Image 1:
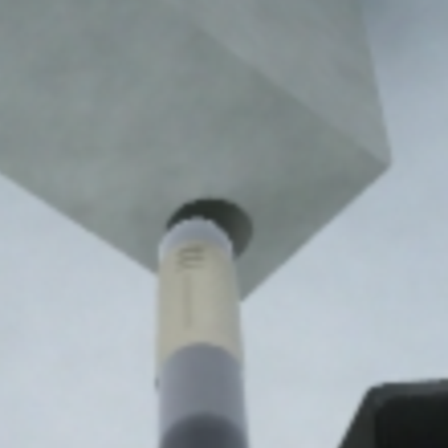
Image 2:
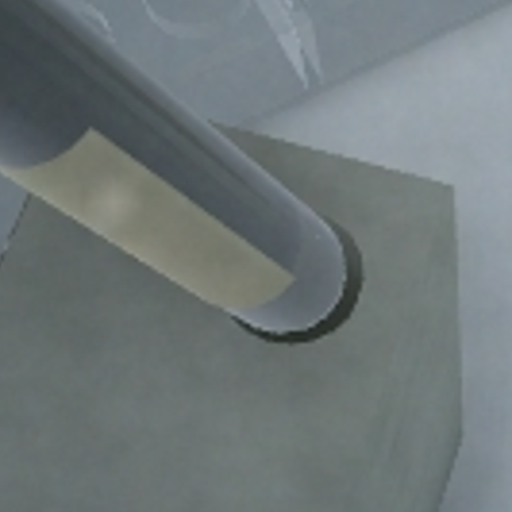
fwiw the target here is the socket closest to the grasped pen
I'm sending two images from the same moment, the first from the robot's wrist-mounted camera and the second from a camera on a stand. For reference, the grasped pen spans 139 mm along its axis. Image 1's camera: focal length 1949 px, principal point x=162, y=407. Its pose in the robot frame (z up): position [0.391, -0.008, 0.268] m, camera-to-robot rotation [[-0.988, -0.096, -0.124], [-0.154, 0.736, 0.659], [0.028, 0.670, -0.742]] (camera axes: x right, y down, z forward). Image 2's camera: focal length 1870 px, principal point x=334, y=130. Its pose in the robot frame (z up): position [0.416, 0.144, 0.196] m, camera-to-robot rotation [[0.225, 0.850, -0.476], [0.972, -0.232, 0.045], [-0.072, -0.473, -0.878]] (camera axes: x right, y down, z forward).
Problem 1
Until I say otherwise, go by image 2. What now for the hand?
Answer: Tilt the grasped pen's rear end 16° right and 5° to the far side, pivoting on its leading end. Shift the grasped pen 1.9 mm to the far side. Then push it straight in.
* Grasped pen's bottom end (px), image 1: x=195, y=247
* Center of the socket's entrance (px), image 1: x=209, y=233
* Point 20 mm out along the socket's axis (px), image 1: x=216, y=330
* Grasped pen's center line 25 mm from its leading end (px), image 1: x=198, y=320
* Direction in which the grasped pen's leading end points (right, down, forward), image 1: [0.00, -0.42, 0.91]
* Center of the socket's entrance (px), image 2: x=292, y=274
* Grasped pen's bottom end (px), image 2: x=296, y=279
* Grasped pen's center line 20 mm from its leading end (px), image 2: x=194, y=205
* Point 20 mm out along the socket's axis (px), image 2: x=265, y=158
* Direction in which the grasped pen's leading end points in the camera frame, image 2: [0.33, 0.32, 0.89]
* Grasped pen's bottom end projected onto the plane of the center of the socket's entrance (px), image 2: x=300, y=295
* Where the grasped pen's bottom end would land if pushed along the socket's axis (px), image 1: x=194, y=233
